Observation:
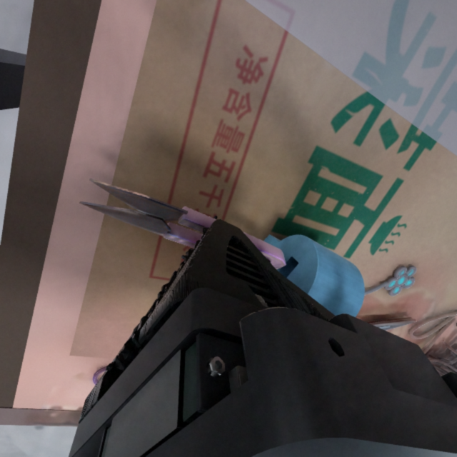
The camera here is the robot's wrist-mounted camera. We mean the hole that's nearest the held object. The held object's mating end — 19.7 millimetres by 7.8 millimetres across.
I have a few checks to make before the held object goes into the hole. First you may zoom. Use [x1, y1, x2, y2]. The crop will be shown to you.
[170, 170, 310, 310]
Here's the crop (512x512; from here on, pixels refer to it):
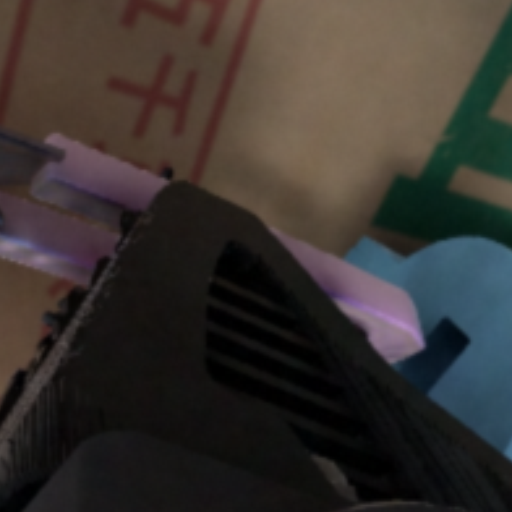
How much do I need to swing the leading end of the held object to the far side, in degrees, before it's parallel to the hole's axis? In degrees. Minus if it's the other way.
-5
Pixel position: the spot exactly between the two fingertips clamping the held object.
(166, 253)
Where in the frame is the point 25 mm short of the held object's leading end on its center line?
(281, 295)
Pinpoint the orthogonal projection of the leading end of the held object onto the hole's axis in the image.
(403, 364)
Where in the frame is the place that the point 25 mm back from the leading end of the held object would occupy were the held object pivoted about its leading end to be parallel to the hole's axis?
(279, 281)
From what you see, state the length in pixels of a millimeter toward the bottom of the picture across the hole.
6.2
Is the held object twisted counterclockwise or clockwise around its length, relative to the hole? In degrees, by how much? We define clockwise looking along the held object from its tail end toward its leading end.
29° clockwise
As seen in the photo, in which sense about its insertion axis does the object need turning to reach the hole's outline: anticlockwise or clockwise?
anticlockwise
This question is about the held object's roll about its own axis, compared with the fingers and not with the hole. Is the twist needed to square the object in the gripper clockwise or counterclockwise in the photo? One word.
counterclockwise
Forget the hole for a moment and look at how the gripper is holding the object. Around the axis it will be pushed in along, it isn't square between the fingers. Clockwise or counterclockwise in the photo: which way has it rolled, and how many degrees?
clockwise, 20 degrees
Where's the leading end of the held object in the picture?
(399, 339)
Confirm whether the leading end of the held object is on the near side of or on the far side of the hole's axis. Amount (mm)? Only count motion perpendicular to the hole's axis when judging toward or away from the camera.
3.6 mm to the far side
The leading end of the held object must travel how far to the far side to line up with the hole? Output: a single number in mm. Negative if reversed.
-3.6
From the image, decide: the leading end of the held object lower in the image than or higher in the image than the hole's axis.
higher
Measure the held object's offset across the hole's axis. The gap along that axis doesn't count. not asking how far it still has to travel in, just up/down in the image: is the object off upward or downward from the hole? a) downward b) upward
b
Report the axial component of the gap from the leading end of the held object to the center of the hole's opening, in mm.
3.7
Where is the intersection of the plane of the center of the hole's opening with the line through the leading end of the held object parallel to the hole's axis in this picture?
(416, 347)
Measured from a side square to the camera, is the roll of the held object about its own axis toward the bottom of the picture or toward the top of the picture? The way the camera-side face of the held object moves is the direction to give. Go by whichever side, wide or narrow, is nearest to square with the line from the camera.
up
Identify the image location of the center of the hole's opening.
(420, 372)
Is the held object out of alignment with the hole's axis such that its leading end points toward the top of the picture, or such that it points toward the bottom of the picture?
up
